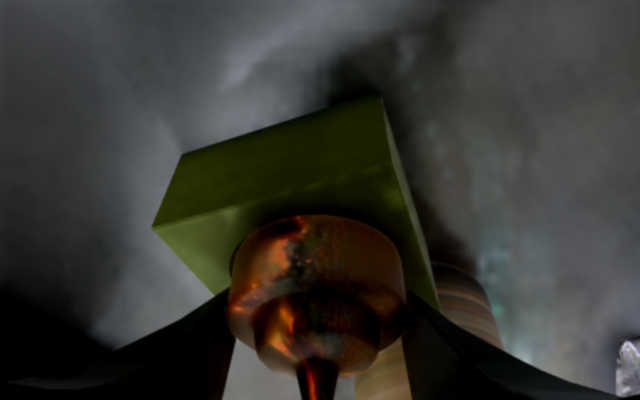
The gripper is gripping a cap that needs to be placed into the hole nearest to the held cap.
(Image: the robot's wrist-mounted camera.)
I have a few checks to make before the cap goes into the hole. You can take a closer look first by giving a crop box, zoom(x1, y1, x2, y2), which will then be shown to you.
zoom(140, 80, 460, 400)
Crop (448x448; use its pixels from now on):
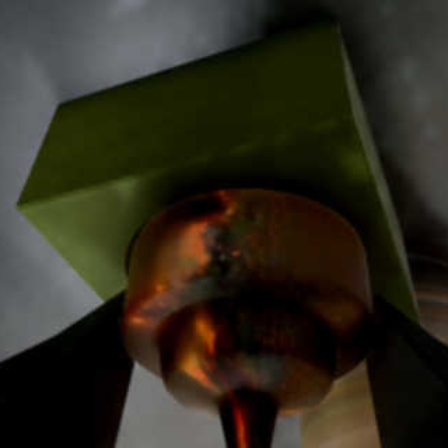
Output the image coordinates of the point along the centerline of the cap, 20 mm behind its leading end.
(247, 339)
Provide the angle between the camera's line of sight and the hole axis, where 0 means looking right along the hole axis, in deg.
53
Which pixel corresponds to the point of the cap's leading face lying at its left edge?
(133, 263)
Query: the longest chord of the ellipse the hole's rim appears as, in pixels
228
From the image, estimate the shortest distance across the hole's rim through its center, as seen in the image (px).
140
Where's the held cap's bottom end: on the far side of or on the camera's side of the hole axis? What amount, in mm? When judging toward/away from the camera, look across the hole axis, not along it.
7 mm to the camera's side
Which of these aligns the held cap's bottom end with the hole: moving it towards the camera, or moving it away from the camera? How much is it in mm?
7 mm away
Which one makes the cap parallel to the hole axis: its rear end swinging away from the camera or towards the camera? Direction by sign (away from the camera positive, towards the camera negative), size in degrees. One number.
-2
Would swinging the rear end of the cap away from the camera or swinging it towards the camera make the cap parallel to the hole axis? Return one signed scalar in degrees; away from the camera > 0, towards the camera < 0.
-2
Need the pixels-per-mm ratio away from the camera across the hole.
2.4
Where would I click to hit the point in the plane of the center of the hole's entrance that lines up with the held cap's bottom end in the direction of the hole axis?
(249, 256)
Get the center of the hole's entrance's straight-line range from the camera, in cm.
15.7 cm
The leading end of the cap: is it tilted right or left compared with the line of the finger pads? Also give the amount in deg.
1° left
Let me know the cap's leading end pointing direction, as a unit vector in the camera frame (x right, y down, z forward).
[0.01, -0.71, 0.71]
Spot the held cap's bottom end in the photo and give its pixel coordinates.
(249, 266)
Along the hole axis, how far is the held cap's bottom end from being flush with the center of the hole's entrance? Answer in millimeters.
3 mm
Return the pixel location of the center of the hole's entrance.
(238, 273)
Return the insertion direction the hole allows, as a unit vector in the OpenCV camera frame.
[0.01, -0.68, 0.73]
